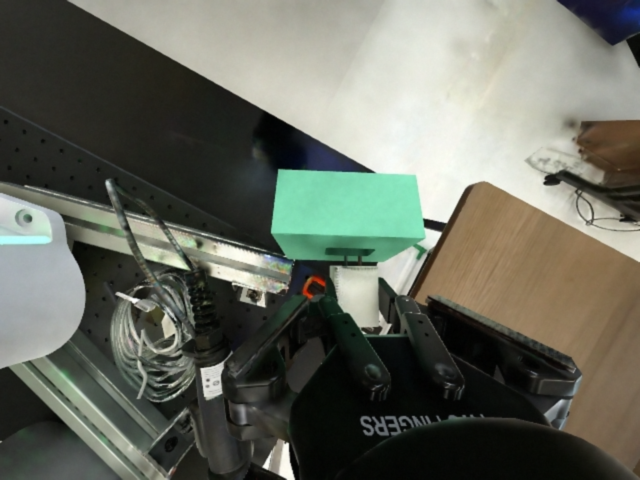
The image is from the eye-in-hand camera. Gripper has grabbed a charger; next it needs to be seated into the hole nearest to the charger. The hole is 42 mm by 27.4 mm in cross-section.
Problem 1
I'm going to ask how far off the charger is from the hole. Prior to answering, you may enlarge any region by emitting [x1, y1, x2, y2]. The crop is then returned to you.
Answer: [280, 210, 410, 340]
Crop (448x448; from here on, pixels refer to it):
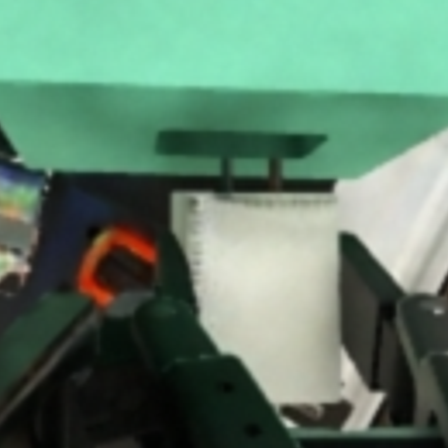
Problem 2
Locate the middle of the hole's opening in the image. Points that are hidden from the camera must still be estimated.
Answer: [236, 145]
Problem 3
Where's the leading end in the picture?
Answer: [250, 157]
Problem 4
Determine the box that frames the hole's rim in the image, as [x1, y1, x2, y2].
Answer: [152, 128, 333, 160]
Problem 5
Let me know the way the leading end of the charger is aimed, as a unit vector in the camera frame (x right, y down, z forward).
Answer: [0.01, -0.99, 0.13]
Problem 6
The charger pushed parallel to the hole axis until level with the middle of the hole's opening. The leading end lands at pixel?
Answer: [250, 143]
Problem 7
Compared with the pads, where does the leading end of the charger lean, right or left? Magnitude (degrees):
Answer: 0°
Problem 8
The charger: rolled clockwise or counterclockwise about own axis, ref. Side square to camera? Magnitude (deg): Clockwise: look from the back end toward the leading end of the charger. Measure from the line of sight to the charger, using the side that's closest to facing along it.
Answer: 18° clockwise
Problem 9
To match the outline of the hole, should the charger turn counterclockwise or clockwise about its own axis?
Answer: counterclockwise
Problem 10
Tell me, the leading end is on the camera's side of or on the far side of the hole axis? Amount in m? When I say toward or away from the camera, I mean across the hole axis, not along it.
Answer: Can't tell exactly from this view: somewhere between 0.004 m to the camera's side and 0.011 m to the far side. I'd look again from closer, or from another side.
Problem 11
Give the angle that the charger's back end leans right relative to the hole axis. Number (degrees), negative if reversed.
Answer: -1
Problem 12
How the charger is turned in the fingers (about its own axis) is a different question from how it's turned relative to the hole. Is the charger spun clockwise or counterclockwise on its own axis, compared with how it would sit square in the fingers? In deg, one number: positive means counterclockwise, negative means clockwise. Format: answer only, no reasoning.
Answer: -6
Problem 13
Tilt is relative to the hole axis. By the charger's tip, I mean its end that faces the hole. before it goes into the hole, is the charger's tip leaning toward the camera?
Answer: yes
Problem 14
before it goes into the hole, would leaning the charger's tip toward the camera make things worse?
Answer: yes
